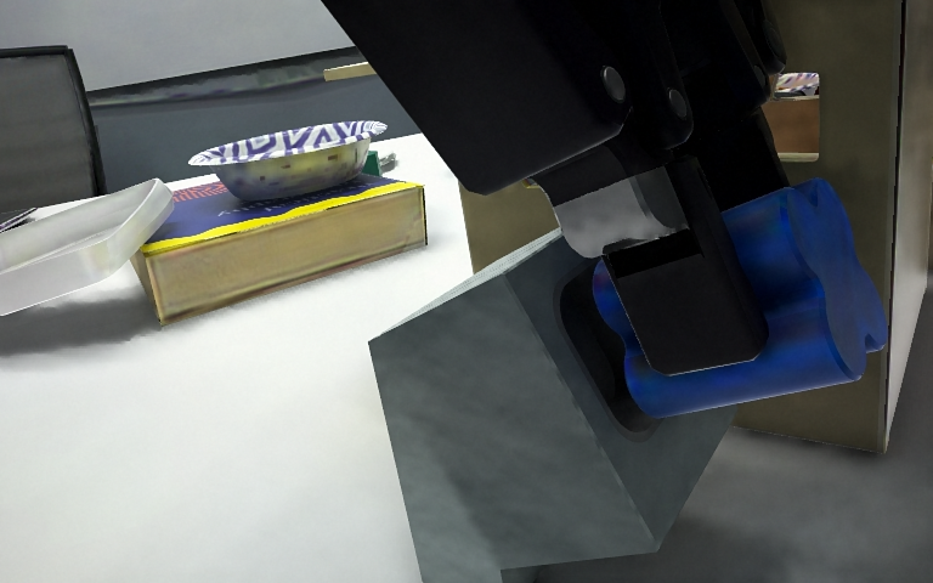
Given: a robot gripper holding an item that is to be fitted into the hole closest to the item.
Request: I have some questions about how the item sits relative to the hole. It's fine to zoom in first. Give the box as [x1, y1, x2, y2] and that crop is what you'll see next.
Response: [443, 80, 933, 570]
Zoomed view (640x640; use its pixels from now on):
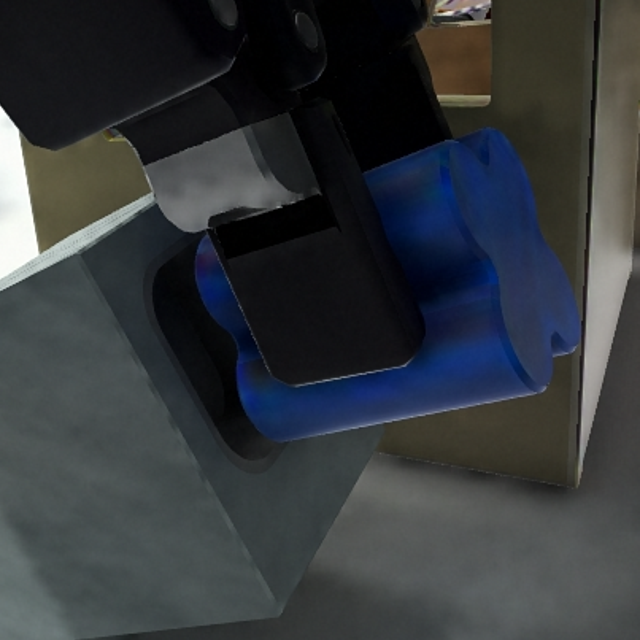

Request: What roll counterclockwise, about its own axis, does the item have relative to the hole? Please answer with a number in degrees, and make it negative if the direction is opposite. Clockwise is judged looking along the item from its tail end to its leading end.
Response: -10

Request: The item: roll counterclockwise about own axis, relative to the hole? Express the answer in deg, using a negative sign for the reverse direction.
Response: -10

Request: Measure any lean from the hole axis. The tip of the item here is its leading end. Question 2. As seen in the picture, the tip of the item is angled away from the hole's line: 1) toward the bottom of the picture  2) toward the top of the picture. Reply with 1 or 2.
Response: 2

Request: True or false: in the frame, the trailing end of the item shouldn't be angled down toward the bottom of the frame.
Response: True

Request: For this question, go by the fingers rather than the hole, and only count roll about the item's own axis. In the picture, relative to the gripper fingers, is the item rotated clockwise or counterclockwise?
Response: It's rotated clockwise.

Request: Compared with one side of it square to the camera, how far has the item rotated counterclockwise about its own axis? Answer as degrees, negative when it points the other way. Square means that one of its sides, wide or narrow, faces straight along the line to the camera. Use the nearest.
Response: 7

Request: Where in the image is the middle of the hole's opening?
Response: (239, 335)

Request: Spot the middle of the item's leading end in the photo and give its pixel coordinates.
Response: (271, 321)

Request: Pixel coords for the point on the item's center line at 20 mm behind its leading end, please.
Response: (384, 289)

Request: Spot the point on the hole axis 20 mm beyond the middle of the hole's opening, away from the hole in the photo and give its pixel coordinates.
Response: (342, 297)

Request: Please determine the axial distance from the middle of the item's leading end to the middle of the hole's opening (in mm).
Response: 7

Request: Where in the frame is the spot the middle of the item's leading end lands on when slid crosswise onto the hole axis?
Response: (271, 323)

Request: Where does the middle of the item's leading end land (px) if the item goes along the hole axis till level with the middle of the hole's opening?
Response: (238, 333)
